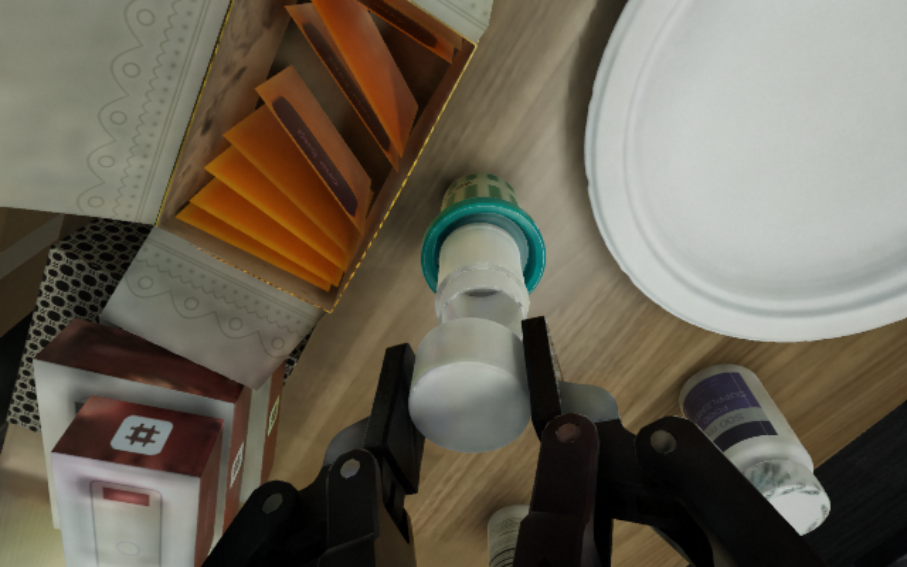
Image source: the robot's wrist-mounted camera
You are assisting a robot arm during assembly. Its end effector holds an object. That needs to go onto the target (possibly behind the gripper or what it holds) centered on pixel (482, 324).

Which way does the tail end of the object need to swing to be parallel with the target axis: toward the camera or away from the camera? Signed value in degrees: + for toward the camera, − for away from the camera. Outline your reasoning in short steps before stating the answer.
Leading end at (472, 363)
20 mm back along its center line: (469, 413)
If it were straight, that would be at (472, 411)
The difference has a component of 1.6 px away from the camera
At about 2.9 px/mm, that's 1.6 / 2.9 = 0.6 mm
Its tail end leans asin(0.6 / 20) = 2° that way, so its leading end points toward the camera
Final answer: +2

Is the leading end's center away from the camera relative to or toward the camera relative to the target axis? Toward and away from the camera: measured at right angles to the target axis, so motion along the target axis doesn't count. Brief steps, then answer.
Leading end at (472, 363), target at (482, 324)
Gap along the axis ≈ 27.6 mm
Pushed straight on, it lands at (471, 311)
Its miss has a component of 13.4 px toward the camera
Scale that way ≈ 2.51 px/mm
Offset = 13.4 / 2.51 = 5.3 mm
Final answer: toward

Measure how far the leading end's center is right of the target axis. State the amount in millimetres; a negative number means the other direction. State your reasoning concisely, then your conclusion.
Leading end at (472, 363), target at (482, 324)
Gap along the axis ≈ 27.6 mm
Pushed straight on, it lands at (471, 311)
Its miss has a component of 10.5 px left
Scale that way ≈ 3.02 px/mm
Offset = 10.5 / 3.02 = 3.5 mm
Final answer: -3.5

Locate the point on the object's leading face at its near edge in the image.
(470, 316)

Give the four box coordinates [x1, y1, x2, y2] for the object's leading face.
[416, 316, 528, 405]

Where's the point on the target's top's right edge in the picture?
(527, 323)

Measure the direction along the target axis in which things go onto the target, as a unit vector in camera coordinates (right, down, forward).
[0.02, -0.50, 0.86]

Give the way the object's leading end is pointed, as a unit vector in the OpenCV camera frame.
[0.07, -0.53, 0.85]

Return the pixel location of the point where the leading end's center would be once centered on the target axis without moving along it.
(484, 377)
